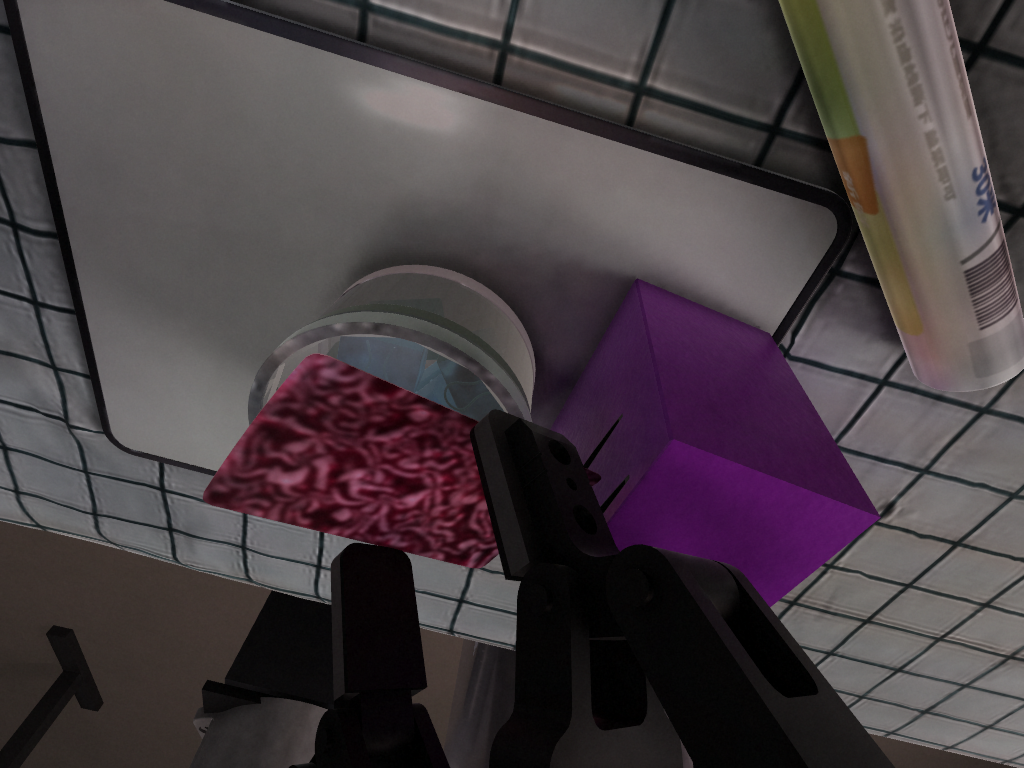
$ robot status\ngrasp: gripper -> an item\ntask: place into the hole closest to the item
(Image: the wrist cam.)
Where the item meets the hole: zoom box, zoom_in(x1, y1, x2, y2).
zoom_in(170, 228, 710, 768)
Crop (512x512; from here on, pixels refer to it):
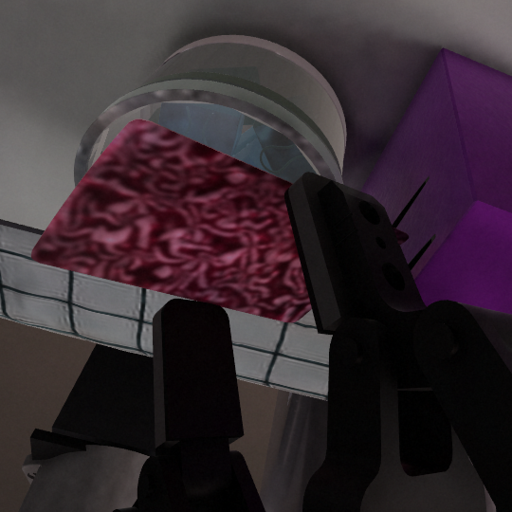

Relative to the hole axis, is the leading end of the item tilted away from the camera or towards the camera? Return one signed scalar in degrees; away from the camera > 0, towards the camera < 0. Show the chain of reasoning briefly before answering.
If it were straight, the item would be seen about 75° from end-on
It's seen about 48° from end-on
Its rear end leans 75 - 48 = 27° towards the camera, so its leading end points away from the camera
Final answer: 27
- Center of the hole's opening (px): x=388, y=295
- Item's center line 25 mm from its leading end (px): x=288, y=261
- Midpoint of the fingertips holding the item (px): x=252, y=263
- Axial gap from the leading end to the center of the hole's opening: 13.7 mm
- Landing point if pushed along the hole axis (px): x=387, y=295
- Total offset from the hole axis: 0.4 mm
